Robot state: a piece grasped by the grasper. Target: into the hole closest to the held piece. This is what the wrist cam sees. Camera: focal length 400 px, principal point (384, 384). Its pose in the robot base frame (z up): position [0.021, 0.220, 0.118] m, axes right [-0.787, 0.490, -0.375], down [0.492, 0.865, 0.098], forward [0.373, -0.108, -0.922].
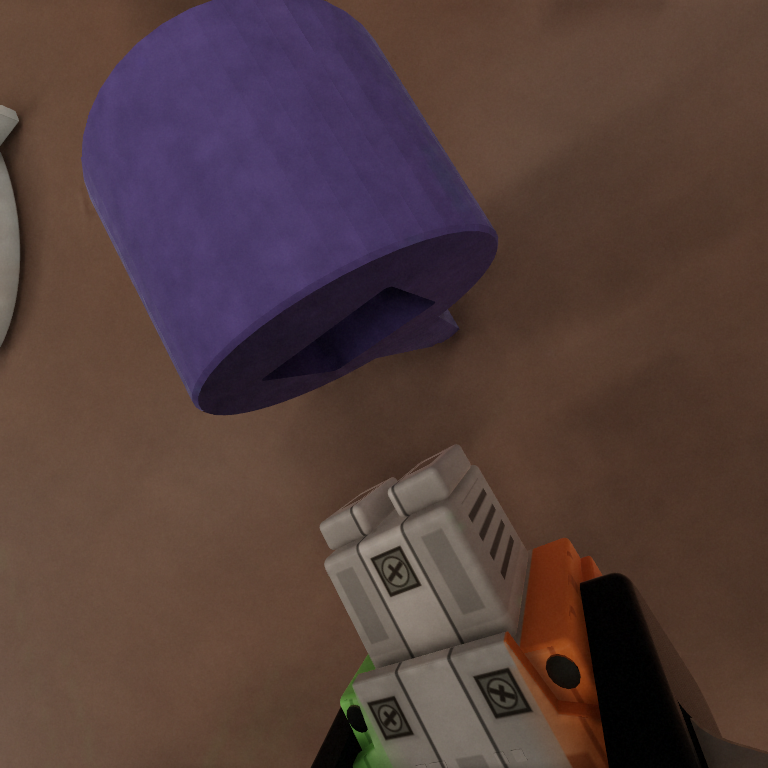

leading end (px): (390, 481)
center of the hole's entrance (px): (356, 338)
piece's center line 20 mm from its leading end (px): (452, 595)
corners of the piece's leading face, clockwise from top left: (315, 526), (360, 492), (459, 441), (432, 466)
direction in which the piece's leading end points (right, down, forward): [-0.49, -0.86, 0.13]
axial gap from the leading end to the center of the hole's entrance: 22 mm
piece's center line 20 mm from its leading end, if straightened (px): (452, 594)
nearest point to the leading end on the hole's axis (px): (428, 465)
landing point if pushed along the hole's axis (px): (325, 364)

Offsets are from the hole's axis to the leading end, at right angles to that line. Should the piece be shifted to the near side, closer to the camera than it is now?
Yes

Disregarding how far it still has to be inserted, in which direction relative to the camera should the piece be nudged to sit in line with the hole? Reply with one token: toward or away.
toward

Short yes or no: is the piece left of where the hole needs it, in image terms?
Yes

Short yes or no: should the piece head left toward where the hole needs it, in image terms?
No

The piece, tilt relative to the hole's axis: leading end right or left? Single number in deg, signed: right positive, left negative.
0

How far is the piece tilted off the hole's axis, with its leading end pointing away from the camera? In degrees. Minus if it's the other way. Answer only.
1

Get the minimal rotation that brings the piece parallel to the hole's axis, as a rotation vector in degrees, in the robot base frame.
[-1, 0, 0]

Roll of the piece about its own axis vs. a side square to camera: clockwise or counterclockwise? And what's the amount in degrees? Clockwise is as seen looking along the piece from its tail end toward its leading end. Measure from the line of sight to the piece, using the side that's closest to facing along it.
29° counterclockwise

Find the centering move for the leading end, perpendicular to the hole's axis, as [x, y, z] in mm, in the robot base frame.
[-8.3, 0.0, 2.5]

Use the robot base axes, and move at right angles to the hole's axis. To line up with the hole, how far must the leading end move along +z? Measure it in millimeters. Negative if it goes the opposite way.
3
